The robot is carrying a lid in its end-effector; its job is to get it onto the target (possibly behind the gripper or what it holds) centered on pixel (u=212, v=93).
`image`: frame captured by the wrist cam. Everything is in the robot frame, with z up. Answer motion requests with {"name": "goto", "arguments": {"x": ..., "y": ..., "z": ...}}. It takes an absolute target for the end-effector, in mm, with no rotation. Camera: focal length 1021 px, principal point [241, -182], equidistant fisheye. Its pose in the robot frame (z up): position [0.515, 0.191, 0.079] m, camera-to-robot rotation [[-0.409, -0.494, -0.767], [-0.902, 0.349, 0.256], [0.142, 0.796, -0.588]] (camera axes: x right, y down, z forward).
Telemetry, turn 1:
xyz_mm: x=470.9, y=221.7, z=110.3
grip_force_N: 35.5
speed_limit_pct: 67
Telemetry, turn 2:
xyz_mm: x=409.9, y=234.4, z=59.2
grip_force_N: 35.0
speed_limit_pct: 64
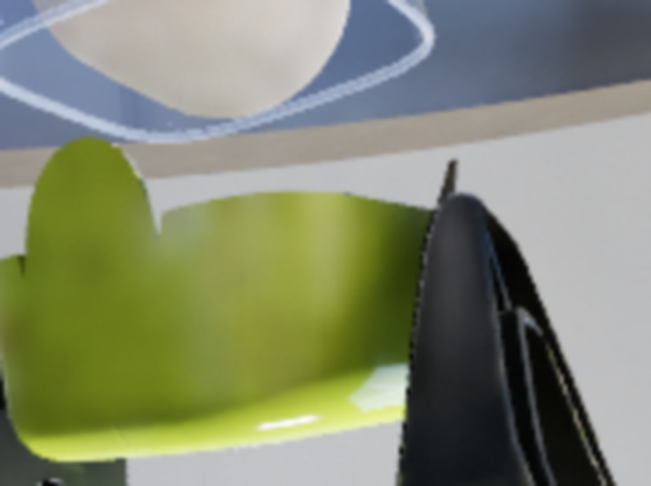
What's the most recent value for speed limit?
64%
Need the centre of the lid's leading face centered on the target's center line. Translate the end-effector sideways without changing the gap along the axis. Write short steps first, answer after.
Now at x=409.9, y=234.4, z=59.2
Move by x=-0.2, y=-0.1, z=0.0
x: 409.9 - 0.2 = 409.7
y: 234.4 - 0.1 = 234.3
z: 59.2 + 0.0 = 59.2
=> {"name": "goto", "arguments": {"x": 409.7, "y": 234.3, "z": 59.2}}
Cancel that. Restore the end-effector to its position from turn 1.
{"name": "goto", "arguments": {"x": 470.9, "y": 221.7, "z": 110.3}}
